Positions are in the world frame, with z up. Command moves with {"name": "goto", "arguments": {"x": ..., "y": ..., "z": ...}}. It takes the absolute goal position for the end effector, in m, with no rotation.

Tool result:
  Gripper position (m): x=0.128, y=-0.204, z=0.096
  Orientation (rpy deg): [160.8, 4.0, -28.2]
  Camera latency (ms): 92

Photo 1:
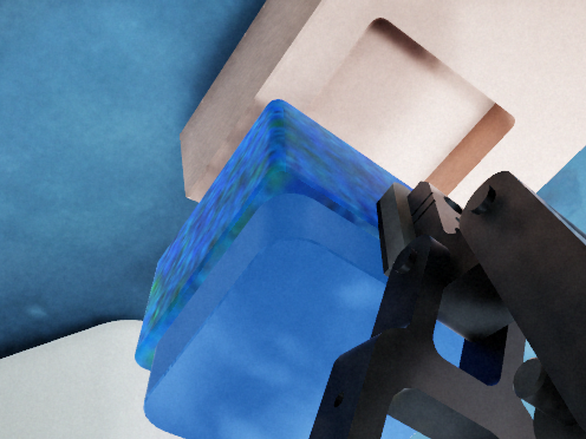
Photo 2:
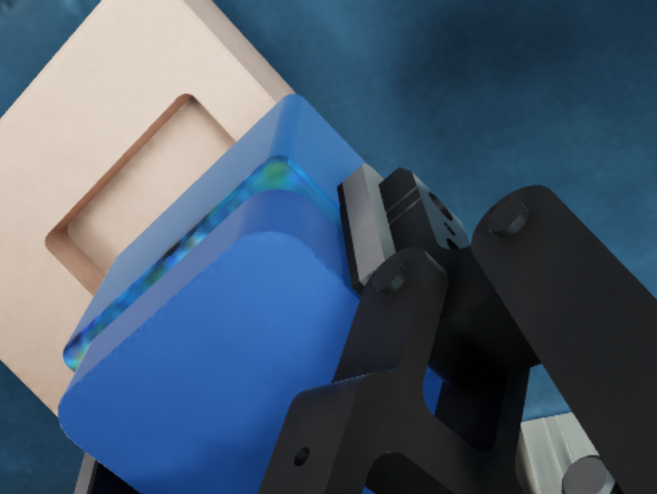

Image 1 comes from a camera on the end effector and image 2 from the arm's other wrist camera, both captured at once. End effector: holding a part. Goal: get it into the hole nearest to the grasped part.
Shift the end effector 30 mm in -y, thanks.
{"name": "goto", "arguments": {"x": 0.128, "y": -0.234, "z": 0.096}}
